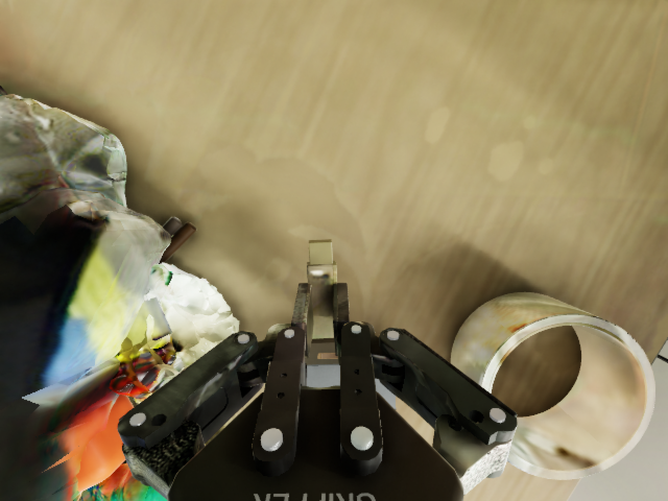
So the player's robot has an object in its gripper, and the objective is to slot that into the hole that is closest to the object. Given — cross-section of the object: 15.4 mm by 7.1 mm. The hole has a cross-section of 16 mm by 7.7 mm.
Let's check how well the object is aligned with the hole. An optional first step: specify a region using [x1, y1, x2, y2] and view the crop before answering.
[210, 240, 400, 430]
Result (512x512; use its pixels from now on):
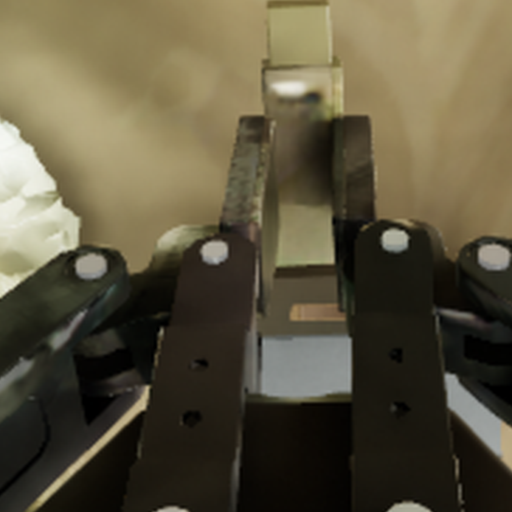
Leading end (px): [310, 257]
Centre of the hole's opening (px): [334, 311]
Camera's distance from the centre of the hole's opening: 22.7 cm
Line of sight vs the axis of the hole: 68°
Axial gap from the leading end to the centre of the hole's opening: 14.2 mm
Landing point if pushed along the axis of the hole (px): [313, 323]
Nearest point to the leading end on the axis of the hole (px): [331, 248]

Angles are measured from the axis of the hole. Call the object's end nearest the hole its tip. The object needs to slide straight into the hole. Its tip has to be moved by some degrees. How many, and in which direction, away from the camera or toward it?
13 degrees, toward the camera.

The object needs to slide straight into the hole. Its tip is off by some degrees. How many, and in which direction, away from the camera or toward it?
13 degrees, away from the camera.

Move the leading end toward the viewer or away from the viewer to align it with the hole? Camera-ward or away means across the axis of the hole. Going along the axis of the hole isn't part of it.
Away
